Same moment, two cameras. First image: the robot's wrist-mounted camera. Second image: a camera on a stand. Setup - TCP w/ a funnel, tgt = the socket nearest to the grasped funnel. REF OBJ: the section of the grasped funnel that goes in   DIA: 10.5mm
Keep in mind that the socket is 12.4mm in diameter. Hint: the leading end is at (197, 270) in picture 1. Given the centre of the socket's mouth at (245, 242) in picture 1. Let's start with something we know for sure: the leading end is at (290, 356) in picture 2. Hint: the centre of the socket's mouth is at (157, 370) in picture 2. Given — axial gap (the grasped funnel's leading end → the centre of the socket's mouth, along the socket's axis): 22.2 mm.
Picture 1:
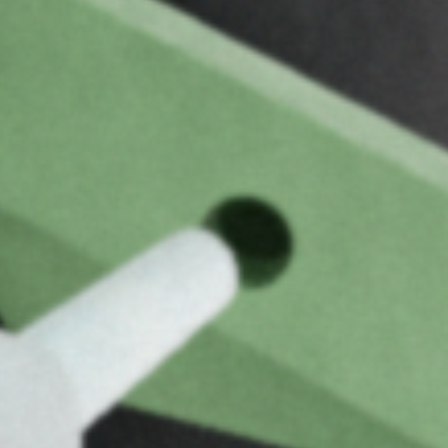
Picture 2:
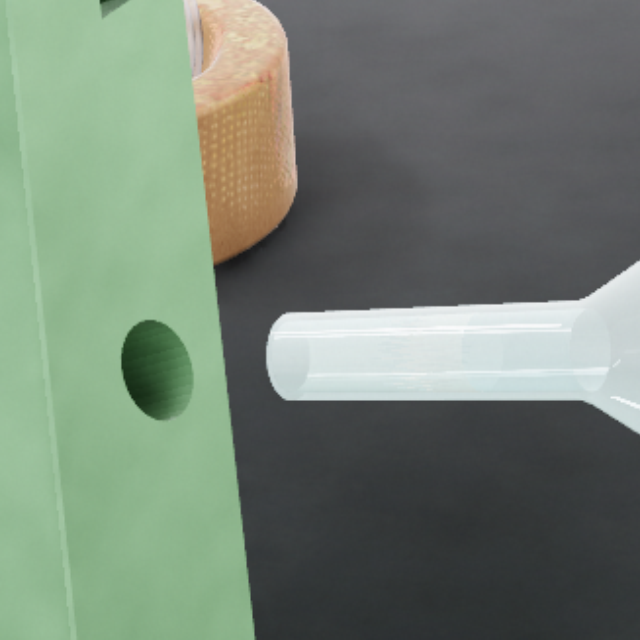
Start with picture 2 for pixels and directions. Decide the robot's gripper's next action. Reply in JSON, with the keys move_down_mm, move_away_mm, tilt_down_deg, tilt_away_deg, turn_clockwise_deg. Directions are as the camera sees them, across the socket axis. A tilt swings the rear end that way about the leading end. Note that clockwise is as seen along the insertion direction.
{"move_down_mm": -2.6, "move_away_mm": 1.4, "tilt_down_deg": -12, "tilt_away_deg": -6, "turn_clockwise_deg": 0}
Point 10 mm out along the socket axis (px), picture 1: (232, 262)
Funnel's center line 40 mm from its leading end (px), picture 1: (27, 398)
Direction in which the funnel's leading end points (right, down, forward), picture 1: [0.47, -0.14, 0.87]
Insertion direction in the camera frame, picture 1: [0.26, -0.09, 0.96]
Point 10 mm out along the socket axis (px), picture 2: (217, 353)
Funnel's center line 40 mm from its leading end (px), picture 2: (589, 350)
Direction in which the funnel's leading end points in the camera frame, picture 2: [-0.84, 0.04, 0.55]
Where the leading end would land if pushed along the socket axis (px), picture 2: (155, 393)
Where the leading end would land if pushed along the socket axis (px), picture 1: (228, 227)
